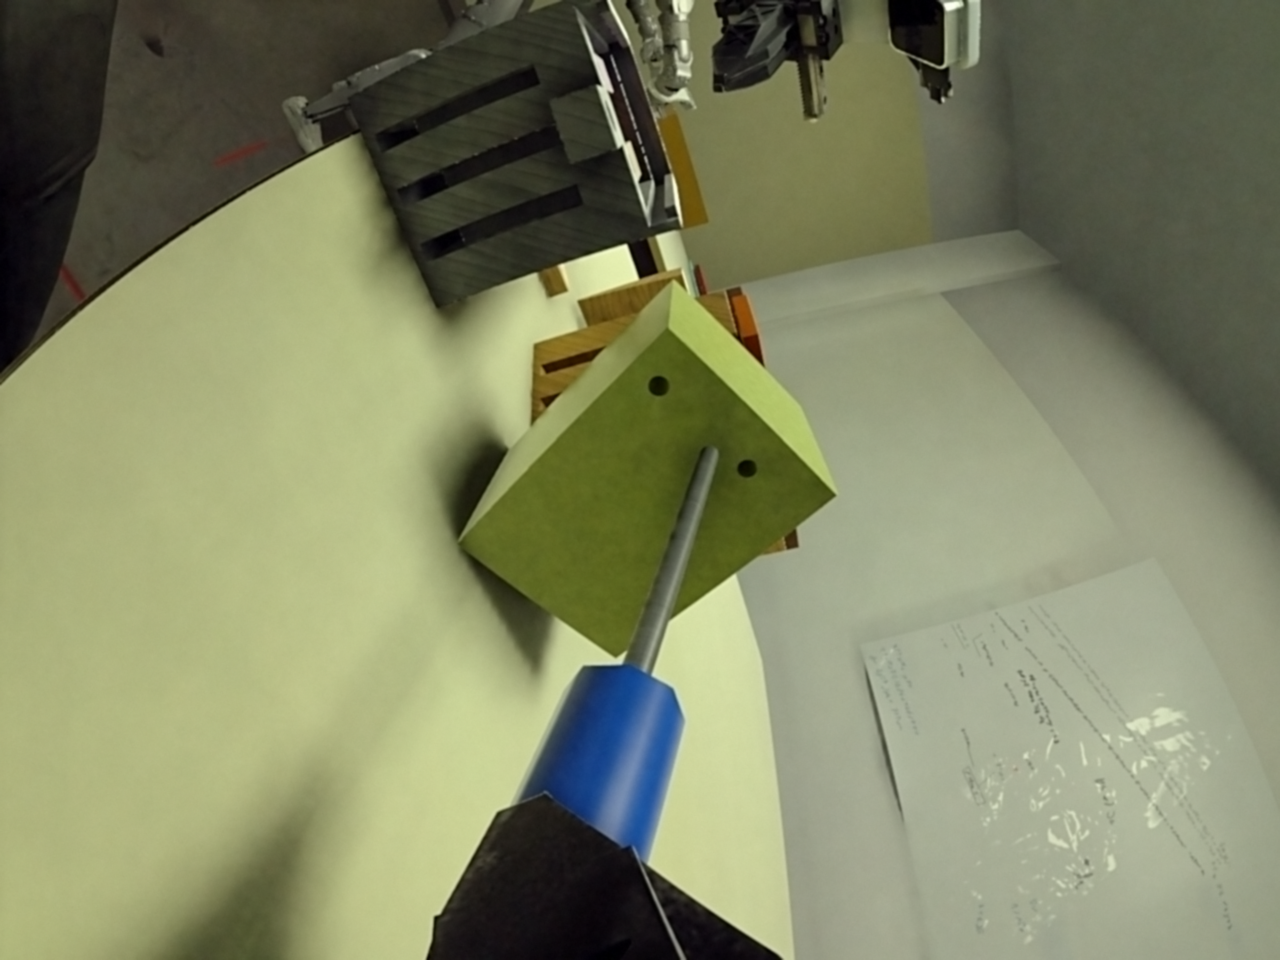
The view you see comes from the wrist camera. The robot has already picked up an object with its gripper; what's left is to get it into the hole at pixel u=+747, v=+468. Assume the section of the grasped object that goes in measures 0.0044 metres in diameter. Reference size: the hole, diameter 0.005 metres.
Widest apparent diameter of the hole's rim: 20 px
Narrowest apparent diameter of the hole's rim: 18 px
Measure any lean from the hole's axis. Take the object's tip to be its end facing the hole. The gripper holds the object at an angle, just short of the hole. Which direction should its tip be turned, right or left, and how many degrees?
Left, 9 degrees
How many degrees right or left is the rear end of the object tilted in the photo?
9° left.
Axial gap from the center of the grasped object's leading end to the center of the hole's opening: 2.7 mm
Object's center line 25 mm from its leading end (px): x=693, y=503
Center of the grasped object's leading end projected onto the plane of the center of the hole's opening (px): x=709, y=446
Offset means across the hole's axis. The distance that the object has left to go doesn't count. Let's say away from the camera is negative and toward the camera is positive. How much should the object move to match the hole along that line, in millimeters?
-7.4 mm
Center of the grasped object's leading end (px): x=710, y=451
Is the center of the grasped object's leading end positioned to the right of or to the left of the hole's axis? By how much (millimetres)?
8.3 mm left
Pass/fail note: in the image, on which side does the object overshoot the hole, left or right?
Left
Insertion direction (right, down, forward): [0.07, -0.49, 0.87]
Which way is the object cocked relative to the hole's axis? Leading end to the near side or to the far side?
Far side
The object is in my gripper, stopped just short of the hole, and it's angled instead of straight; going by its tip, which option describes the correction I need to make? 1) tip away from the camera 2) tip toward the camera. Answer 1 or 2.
2
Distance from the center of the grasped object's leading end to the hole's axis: 11.1 mm
